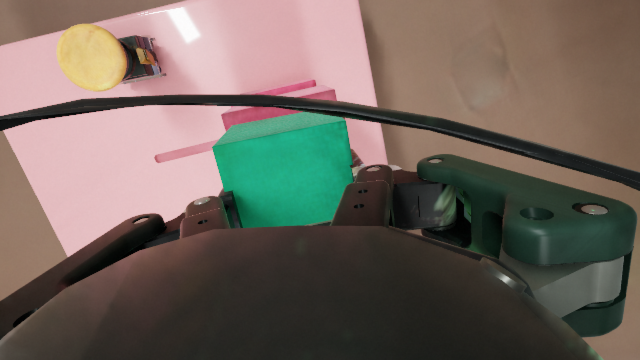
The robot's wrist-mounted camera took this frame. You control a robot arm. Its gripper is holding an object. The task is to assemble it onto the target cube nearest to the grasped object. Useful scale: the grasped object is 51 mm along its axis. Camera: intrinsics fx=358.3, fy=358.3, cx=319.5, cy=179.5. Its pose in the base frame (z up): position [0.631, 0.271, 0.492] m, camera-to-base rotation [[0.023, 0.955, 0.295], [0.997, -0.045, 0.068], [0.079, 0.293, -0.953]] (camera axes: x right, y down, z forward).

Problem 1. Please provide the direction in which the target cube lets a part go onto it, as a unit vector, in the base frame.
[0.00, 0.00, -1.00]
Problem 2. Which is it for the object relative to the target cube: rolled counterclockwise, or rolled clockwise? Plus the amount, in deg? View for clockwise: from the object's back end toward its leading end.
2° clockwise
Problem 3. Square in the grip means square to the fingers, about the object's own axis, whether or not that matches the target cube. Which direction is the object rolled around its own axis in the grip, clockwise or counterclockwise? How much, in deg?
1° clockwise
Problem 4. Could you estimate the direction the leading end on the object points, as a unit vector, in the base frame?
[0.00, -0.01, -1.00]
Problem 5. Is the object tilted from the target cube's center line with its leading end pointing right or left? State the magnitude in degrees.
1° left
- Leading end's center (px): (291, 162)
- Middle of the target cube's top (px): (291, 157)
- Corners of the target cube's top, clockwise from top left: (219, 114), (335, 88), (356, 197), (251, 221)
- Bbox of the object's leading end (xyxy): [231, 106, 346, 215]
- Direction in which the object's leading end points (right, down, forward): [-0.09, -0.29, 0.95]
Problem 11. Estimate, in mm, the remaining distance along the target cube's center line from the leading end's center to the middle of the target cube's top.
Can't tell exactly when looking along the axis: probably 0 to 18 mm. A look from the side would settle it.
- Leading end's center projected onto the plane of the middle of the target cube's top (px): (291, 158)
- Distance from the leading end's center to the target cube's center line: 0 mm
